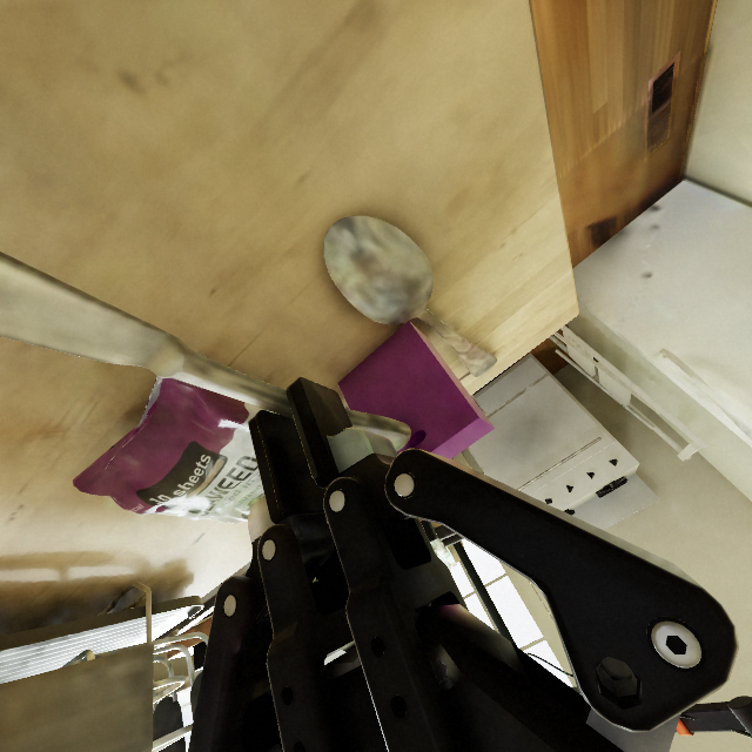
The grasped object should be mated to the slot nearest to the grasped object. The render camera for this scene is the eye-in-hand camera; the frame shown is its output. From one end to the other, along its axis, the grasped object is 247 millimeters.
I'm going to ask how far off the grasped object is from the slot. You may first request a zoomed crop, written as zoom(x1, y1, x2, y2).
zoom(340, 370, 460, 490)
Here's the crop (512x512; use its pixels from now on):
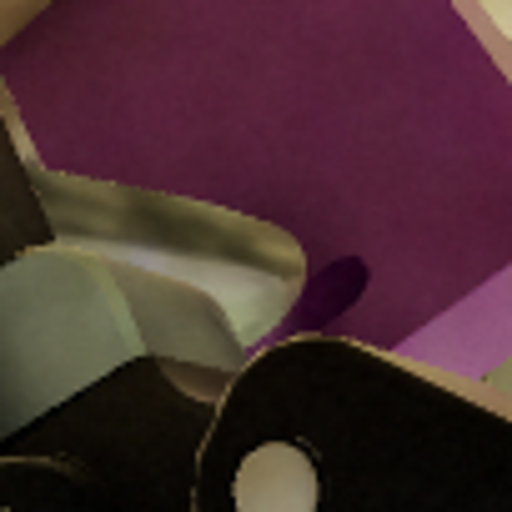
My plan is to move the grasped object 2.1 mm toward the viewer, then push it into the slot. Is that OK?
Not yet. Tilt the grasped object's rear end 2° toward the viewer, pivoting on its leading end. Then make that move, and guide it straight in.
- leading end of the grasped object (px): (262, 322)
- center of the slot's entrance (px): (282, 327)
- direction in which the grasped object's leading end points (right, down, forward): [0.58, 0.34, 0.74]
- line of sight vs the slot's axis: 30°
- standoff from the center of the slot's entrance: 1.4 mm
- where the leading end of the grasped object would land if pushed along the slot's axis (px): (268, 324)
